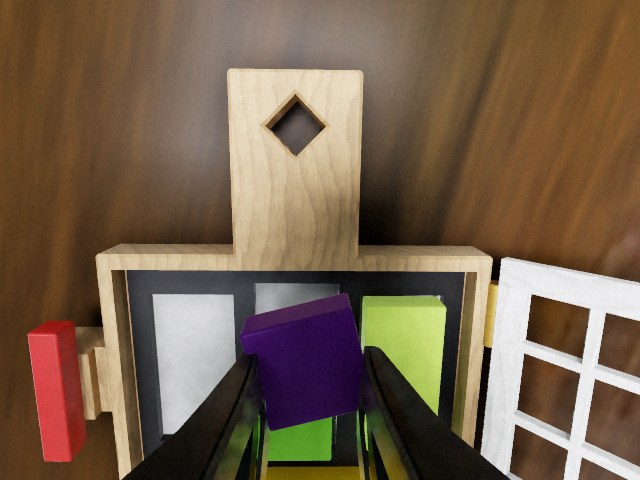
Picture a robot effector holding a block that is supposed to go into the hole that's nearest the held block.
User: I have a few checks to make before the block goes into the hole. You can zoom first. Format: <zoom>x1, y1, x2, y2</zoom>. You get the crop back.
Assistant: <zoom>170, 170, 460, 460</zoom>
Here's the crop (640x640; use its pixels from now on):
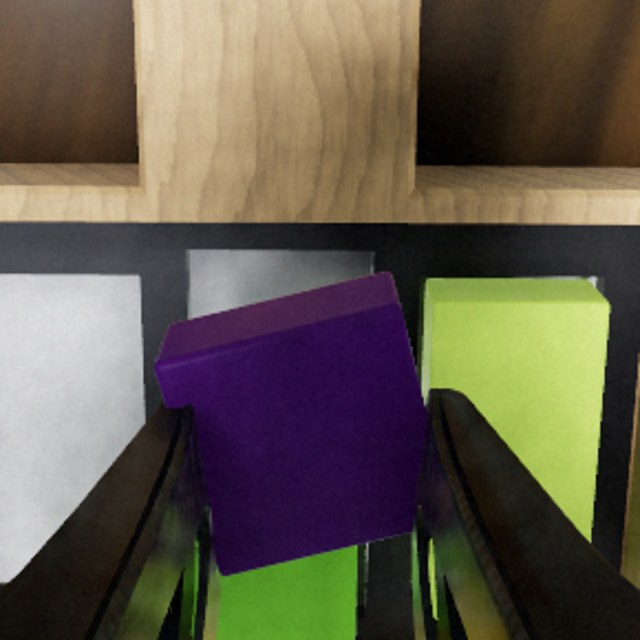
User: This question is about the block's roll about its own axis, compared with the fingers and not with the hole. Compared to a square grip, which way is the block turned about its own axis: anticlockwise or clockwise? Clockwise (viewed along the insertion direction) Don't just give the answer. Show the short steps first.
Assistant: Across its leading end, its midline runs from [198, 423] to [415, 371]
Square in the fingers, that would run from [193, 400] to [418, 394]
So it's rolled about 13° anticlockwise
Answer: Anticlockwise
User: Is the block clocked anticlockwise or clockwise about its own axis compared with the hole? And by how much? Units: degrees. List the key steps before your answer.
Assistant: Across its leading end, its midline runs from [198, 423] to [415, 371]
Matched to the hole, that would run from [193, 398] to [418, 396]
So it's rolled about 15° anticlockwise
Answer: 15° anticlockwise
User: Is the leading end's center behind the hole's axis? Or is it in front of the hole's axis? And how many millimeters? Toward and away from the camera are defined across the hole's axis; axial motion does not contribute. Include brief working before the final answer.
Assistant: Leading end at [306, 397], hole at [280, 338]
Gap along the axis ≈ 34.4 mm
Pushed straight in, it lands at [309, 294]
Its miss has a component of 45.0 px toward the viewer
Scale that way ≈ 5.87 px/mm
Offset = 45.0 / 5.87 = 7.7 mm
Answer: 7.7 mm in front
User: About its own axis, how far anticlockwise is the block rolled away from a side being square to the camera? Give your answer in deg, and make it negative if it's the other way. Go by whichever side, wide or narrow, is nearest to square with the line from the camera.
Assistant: 14
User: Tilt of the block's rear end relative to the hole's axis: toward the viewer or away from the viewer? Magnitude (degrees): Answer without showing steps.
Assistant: 1° away
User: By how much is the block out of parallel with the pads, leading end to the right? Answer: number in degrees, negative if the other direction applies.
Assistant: 0
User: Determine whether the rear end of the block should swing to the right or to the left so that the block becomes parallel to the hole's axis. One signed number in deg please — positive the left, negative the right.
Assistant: 1
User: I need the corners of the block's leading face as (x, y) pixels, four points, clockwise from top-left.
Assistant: [166, 322], [390, 267], [439, 468], [228, 519]
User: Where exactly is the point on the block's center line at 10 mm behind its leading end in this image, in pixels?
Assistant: [306, 442]
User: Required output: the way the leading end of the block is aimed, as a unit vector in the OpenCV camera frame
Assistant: [-0.03, -0.22, 0.98]
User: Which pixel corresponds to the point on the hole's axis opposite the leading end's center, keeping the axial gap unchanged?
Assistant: [268, 453]
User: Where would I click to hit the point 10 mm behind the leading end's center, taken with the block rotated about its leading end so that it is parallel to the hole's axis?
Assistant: [305, 440]
